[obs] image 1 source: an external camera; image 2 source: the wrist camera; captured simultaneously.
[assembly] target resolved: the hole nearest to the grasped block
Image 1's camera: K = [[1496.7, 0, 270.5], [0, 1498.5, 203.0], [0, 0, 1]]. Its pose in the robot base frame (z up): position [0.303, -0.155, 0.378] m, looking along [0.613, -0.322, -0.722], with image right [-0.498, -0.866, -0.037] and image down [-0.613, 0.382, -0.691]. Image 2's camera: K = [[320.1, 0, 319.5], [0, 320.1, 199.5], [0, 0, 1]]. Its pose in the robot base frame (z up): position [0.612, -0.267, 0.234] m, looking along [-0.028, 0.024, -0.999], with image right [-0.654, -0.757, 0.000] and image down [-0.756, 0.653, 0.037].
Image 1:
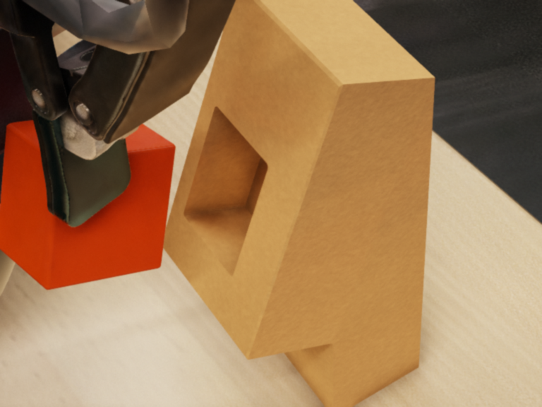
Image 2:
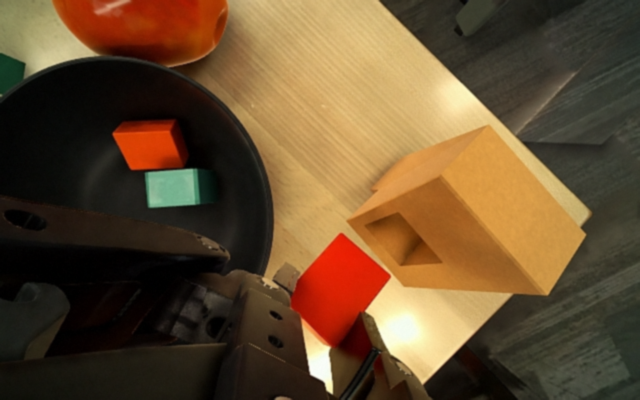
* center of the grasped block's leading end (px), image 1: (141, 188)
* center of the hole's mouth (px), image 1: (223, 191)
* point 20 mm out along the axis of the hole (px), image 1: (162, 198)
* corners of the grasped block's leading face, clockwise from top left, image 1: (121, 108), (177, 144), (162, 269), (108, 228)
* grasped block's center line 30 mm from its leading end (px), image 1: (46, 203)
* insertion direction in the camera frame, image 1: [0.82, -0.10, 0.56]
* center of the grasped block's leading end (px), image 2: (357, 261)
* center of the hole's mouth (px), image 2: (399, 242)
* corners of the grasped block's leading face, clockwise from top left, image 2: (341, 231), (392, 275), (370, 287), (330, 251)
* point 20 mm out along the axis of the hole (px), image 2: (372, 270)
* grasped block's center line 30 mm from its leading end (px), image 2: (314, 312)
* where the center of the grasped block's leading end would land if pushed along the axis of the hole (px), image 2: (387, 230)
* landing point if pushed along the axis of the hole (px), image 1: (209, 180)
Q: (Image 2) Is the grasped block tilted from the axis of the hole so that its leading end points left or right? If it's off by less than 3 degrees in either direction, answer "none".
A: left
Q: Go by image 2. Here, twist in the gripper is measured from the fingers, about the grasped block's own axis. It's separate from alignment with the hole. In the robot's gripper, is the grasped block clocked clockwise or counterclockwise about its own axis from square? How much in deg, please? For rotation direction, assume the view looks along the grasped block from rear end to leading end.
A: counterclockwise, 7.3 degrees
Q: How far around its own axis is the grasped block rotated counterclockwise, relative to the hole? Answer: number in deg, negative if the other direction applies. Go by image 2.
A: 12.7
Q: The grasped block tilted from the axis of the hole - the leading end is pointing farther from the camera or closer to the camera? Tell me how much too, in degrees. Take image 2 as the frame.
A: closer, 0.7 degrees
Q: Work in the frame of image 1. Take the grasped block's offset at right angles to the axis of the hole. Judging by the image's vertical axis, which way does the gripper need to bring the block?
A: Down
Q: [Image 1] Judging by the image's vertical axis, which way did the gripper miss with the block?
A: Up
